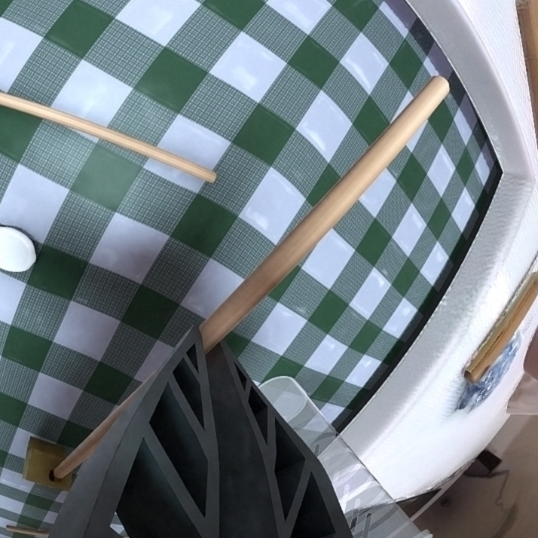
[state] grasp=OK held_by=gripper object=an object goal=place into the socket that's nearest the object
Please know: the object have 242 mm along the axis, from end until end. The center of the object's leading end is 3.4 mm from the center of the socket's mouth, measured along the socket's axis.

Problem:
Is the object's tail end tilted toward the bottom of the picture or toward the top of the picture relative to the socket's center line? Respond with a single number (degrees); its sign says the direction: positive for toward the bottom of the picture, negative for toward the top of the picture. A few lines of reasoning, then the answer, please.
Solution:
Leading end at (58, 473)
50 mm back along its center line: (78, 456)
If it were straight, that would be at (74, 473)
The difference has a component of 17.8 px toward the top of the picture
At about 1.87 px/mm, that's 17.8 / 1.87 = 9.5 mm
Its tail end leans asin(9.5 / 50) = 11° that way, so its leading end points toward the bottom of the picture
So: -11

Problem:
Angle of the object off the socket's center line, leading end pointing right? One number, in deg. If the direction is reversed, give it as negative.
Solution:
-1

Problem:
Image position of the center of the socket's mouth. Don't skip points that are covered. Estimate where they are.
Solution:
(55, 475)

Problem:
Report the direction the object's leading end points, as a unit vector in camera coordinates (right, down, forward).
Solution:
[-0.59, 0.68, 0.43]

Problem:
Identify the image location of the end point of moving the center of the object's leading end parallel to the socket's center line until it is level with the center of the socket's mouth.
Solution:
(57, 473)

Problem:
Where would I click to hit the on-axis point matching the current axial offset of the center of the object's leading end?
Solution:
(56, 475)
